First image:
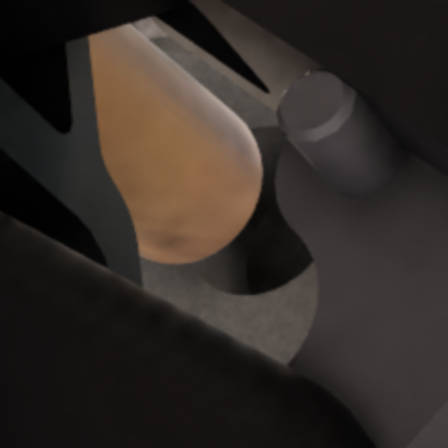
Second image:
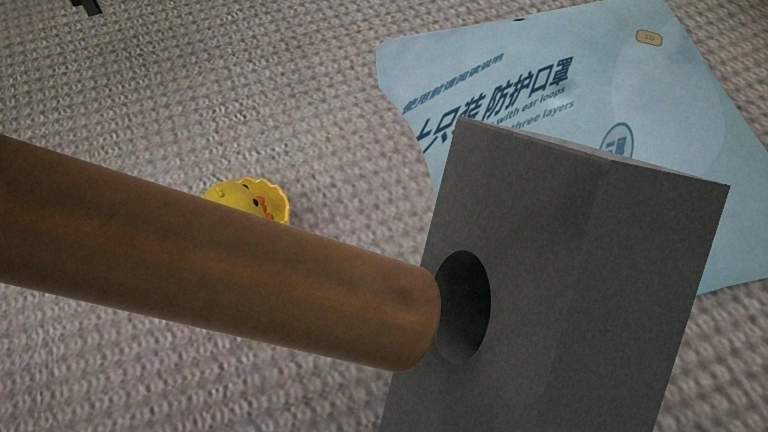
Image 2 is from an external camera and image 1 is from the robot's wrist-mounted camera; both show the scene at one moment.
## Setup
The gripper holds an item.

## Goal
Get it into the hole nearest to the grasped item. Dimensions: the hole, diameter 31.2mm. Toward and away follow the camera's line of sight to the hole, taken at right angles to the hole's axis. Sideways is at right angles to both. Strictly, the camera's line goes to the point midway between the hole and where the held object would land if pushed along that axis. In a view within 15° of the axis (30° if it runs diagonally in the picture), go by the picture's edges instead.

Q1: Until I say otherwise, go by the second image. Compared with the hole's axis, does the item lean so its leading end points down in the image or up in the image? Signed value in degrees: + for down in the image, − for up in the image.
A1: +9

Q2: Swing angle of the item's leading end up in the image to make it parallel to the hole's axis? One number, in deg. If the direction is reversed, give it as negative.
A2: +9

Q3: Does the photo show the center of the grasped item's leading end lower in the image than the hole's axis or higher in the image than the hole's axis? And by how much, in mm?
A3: Lower, 4.8 mm

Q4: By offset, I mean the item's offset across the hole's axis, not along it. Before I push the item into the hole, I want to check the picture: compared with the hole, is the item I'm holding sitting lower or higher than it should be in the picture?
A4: lower

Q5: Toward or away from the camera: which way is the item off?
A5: Toward the camera

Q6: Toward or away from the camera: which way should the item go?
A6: Away from the camera

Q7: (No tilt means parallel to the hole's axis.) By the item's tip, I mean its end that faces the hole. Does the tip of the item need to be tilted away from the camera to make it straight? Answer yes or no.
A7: no

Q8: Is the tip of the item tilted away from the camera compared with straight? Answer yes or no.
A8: yes

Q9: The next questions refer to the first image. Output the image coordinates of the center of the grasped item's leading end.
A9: [184, 182]

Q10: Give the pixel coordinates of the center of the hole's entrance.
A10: [256, 208]

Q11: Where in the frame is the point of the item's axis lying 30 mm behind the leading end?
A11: [105, 125]

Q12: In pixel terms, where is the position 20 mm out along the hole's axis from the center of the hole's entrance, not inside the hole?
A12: [196, 165]

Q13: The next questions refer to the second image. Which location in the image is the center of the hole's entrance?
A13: [457, 305]

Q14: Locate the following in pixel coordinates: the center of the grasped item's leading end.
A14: [409, 319]

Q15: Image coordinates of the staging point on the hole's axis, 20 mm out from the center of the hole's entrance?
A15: [394, 300]

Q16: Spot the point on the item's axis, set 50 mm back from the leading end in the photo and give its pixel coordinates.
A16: [239, 273]

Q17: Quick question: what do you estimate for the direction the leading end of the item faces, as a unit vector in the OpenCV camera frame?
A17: [0.81, 0.28, 0.51]

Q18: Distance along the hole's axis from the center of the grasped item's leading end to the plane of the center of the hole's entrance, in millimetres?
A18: 15.6 mm

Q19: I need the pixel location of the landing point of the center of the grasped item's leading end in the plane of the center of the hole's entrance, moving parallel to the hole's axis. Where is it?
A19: [458, 323]

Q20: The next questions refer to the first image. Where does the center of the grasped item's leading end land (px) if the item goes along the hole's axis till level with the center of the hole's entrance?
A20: [231, 215]
